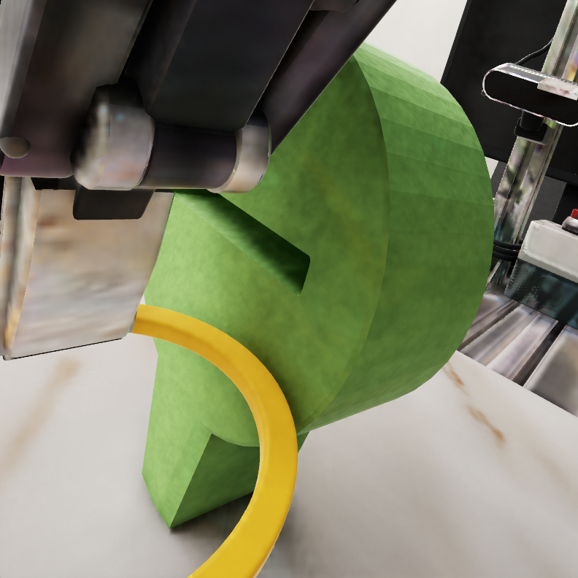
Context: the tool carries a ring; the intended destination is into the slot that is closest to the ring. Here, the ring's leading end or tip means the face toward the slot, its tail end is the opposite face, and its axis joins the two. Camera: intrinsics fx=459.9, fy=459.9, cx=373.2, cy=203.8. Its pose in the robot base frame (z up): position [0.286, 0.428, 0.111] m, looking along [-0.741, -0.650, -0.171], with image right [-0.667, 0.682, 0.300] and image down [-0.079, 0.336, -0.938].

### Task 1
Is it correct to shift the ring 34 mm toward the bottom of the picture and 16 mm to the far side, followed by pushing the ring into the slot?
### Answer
No. That move goes the wrong way. Tilt the ring's tail end 3° toward the top of the picture, pivoting on its leading end. Twist it 8° counterclockwise, as seen from its tail end. Shift the ring 34 mm toward the top of the picture and 16 mm to the far side. Then slide it straight in.

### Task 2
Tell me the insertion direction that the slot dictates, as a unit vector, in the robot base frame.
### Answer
[-1.00, 0.00, 0.00]

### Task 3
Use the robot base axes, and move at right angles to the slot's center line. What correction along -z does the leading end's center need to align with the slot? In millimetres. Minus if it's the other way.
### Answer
-22

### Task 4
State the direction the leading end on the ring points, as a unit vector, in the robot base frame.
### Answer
[-1.00, -0.01, 0.06]

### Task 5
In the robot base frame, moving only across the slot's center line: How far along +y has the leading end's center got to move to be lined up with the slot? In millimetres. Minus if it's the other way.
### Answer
-31

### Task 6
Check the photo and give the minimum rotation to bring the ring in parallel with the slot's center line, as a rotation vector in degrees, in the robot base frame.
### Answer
[0, -3, 0]

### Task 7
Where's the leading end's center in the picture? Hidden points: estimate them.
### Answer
(269, 380)

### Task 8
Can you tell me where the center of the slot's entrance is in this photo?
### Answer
(226, 218)

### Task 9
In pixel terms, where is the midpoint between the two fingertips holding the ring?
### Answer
(52, 322)

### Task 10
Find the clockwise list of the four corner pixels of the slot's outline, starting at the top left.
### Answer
(175, 163), (311, 257), (299, 297), (168, 191)

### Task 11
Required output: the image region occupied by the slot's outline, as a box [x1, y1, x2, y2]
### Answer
[168, 163, 311, 297]

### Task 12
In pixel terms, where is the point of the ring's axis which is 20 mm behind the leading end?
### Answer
(166, 412)

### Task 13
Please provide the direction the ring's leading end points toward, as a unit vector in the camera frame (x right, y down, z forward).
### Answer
[0.68, 0.02, 0.73]

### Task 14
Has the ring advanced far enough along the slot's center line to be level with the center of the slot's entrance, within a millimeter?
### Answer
yes

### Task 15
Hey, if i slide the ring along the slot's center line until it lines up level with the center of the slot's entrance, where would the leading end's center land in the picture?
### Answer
(272, 380)
